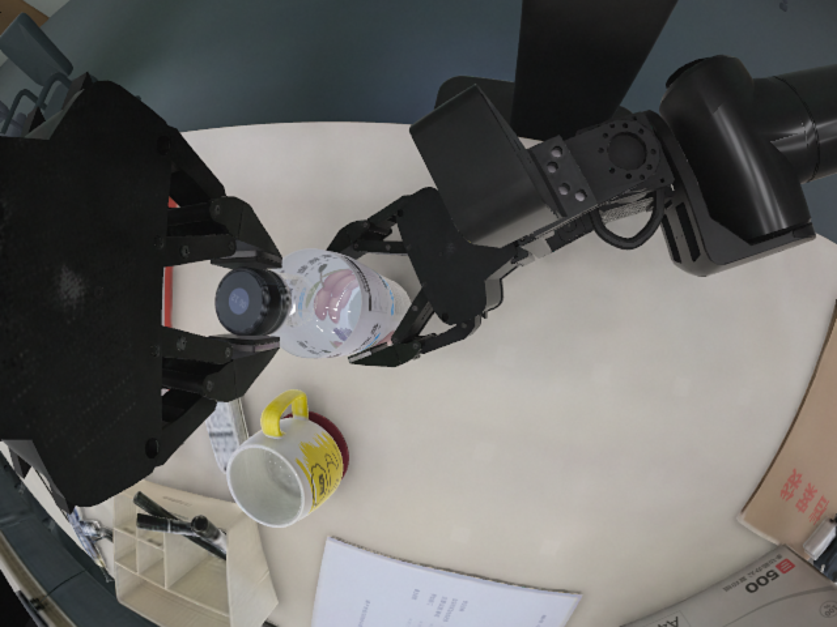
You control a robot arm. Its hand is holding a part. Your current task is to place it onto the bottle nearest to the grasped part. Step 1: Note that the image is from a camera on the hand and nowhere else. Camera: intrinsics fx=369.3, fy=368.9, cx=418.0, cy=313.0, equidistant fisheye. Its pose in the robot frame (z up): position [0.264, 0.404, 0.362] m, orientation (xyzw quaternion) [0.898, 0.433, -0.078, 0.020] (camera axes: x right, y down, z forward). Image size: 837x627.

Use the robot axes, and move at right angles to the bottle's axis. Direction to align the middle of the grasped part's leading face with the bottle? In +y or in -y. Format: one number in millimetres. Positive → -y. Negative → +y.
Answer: -5.2
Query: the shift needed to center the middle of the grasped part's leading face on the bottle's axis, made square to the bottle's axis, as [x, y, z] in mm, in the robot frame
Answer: [1.0, 5.2, 0.0]
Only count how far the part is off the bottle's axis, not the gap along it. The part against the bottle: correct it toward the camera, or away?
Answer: toward the camera
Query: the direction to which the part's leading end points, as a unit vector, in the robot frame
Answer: [-0.01, 0.02, -1.00]
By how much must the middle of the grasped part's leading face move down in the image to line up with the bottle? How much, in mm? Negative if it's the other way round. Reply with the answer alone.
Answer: -2.9
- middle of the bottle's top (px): (274, 297)
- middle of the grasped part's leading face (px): (263, 302)
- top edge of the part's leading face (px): (267, 269)
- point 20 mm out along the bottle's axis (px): (250, 294)
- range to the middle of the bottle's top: 18.1 cm
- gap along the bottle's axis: 2.2 mm
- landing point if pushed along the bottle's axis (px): (266, 302)
